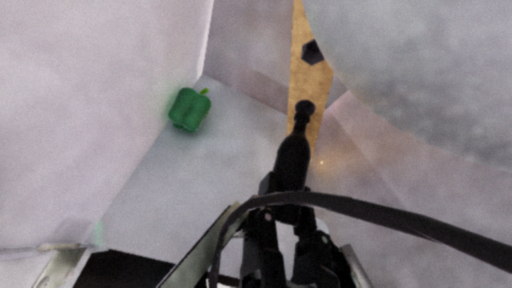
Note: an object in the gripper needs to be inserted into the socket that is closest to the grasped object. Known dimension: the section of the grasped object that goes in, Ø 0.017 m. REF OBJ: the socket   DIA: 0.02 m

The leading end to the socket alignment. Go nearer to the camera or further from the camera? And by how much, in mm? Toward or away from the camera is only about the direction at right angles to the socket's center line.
0 mm
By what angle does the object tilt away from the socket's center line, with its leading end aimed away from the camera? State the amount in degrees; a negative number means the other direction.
-14.3
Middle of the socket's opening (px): (304, 108)
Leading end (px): (302, 115)
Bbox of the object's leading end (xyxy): [294, 110, 310, 120]
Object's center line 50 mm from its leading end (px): (292, 157)
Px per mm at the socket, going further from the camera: 0.7
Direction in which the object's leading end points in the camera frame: [0.29, -0.88, 0.38]
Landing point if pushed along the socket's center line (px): (304, 108)
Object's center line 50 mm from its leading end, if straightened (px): (292, 150)
